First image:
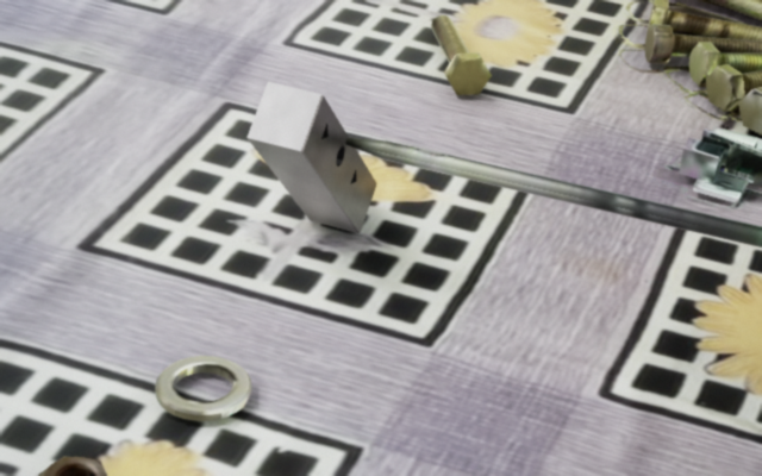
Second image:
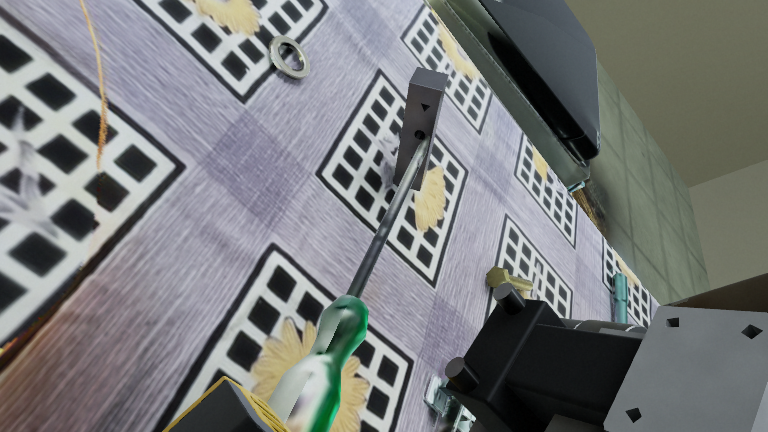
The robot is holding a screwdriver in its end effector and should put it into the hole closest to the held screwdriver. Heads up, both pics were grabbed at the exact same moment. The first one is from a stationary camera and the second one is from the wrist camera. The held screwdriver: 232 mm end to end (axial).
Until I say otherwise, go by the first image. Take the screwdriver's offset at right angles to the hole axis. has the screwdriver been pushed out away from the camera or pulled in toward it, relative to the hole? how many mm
pushed out away from the camera, 1.2 mm
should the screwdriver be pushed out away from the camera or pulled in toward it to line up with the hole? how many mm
pulled in toward the camera, 1.2 mm
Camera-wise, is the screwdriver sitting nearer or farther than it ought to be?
farther
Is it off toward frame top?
Yes
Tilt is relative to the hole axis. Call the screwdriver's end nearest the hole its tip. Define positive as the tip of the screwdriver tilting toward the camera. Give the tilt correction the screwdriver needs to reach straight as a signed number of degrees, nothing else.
7
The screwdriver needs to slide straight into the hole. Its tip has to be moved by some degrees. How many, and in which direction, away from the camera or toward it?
7 degrees, toward the camera.
